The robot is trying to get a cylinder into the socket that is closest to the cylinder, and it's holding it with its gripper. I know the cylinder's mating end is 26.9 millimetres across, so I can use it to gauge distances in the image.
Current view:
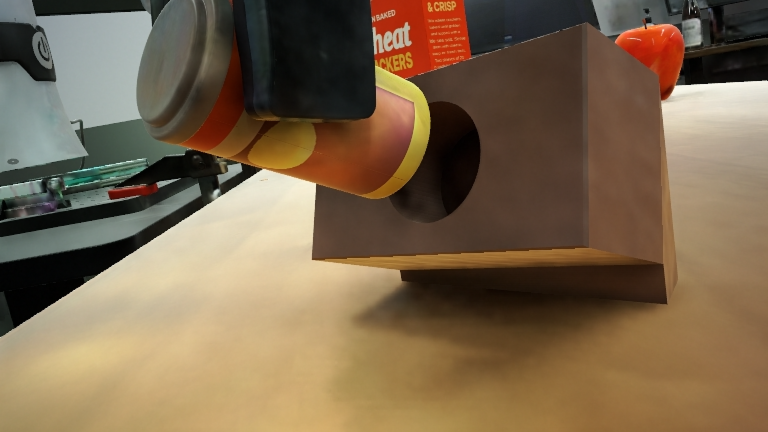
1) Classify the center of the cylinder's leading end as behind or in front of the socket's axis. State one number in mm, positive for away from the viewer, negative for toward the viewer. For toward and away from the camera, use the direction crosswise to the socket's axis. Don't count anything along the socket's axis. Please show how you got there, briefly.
Leading end at (387, 140), socket at (429, 162)
Gap along the axis ≈ 11.8 mm
Pushed straight in, it lands at (423, 151)
Its miss has a component of 9.1 px away from the viewer
Scale that way ≈ 3.18 px/mm
Offset = 9.1 / 3.18 = 2.9 mm
So: 2.9

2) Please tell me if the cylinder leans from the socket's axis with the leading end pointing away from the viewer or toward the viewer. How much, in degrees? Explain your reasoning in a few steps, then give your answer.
If it were straight, the cylinder would be seen about 47° from end-on
It's seen about 51° from end-on
Its rear end leans 51 - 47 = 4° away from the viewer, so its leading end points toward the viewer
So: Toward, 4 deg

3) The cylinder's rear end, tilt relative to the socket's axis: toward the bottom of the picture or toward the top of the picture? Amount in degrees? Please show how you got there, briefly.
Leading end at (387, 140)
50 mm back along its center line: (168, 59)
If it were straight, that would be at (173, 71)
The difference has a component of 11.0 px toward the top of the picture
At about 6.14 px/mm, that's 11.0 / 6.14 = 1.8 mm
Its rear end leans asin(1.8 / 50) = 2° that way, so its leading end points toward the bottom of the picture
So: Up, 2 deg
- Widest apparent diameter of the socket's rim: 125 px
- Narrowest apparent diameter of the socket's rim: 92 px
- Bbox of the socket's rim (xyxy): [384, 101, 480, 222]
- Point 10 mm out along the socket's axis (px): (399, 152)
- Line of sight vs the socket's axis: 43 deg
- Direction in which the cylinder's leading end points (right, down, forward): [0.73, 0.19, 0.65]
